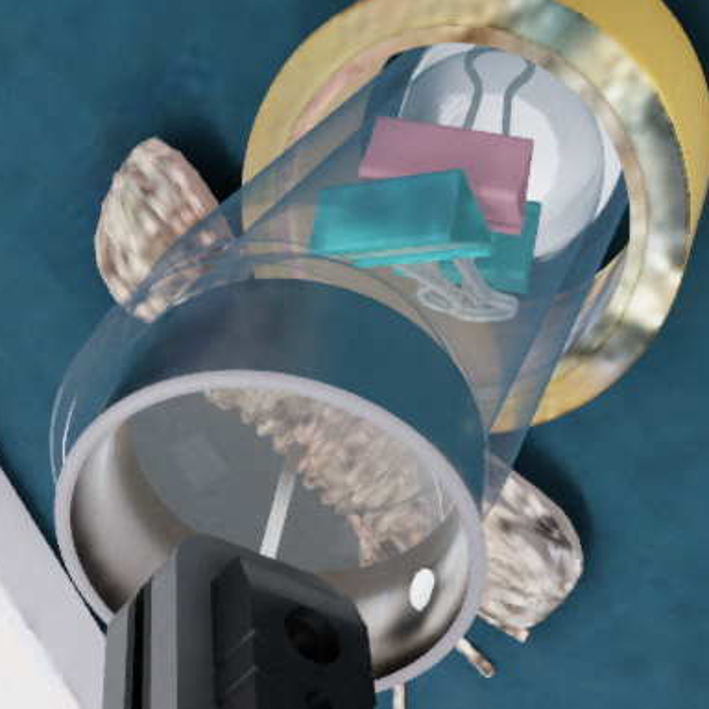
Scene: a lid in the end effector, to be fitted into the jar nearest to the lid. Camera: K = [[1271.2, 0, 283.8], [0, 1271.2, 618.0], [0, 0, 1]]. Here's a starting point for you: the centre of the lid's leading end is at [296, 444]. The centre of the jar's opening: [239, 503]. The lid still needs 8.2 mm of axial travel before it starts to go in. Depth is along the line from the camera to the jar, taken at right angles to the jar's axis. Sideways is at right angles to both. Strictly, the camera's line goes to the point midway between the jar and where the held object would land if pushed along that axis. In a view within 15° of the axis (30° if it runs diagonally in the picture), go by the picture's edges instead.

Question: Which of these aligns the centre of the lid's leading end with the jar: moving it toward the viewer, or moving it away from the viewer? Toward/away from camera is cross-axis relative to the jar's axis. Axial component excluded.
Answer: Away
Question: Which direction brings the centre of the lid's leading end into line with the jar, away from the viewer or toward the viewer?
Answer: Away
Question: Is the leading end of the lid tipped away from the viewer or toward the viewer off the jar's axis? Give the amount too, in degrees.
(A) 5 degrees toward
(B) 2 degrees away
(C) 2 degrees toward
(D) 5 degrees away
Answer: C
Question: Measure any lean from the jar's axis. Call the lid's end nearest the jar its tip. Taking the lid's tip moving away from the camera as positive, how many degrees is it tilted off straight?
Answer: -2°
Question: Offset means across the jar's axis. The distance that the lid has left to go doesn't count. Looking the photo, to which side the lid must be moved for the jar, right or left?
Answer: Left
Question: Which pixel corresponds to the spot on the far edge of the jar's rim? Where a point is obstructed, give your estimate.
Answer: [157, 614]
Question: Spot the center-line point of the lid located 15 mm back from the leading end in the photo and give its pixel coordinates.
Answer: [276, 520]
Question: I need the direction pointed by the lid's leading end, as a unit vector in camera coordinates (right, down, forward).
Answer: [0.17, -0.70, 0.69]
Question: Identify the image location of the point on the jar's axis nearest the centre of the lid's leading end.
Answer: [218, 532]
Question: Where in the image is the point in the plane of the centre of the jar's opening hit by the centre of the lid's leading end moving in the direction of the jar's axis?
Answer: [317, 415]
